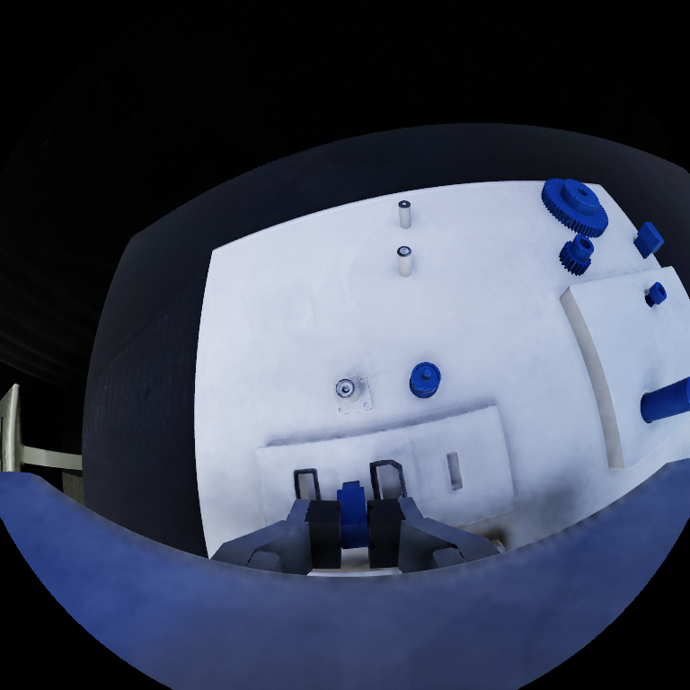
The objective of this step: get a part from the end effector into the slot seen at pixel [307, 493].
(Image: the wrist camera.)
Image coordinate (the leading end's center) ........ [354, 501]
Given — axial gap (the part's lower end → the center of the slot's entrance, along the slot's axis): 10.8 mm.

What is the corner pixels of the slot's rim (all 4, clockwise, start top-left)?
[297, 474], [312, 472], [318, 513], [302, 513]
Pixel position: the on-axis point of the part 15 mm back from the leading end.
[354, 519]
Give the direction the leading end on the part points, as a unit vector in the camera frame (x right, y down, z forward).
[0.03, 0.14, 0.99]
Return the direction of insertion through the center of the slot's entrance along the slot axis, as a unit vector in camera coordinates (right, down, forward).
[0.22, 0.36, 0.91]
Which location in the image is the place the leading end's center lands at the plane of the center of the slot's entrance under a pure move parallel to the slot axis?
[358, 496]
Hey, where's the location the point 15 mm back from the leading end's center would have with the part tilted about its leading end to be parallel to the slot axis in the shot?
[346, 510]
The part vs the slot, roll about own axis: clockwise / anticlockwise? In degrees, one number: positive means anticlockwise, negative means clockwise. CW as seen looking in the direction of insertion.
-2
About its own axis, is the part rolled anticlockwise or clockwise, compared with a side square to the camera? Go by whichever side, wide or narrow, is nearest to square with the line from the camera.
Anticlockwise
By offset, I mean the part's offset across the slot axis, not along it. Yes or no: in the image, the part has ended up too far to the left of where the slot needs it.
No
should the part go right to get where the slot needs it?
no
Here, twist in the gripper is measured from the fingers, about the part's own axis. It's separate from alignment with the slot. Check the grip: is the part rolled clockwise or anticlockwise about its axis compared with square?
Anticlockwise
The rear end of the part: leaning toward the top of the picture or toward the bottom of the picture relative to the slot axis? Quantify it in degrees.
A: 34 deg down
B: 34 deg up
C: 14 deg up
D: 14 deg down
D
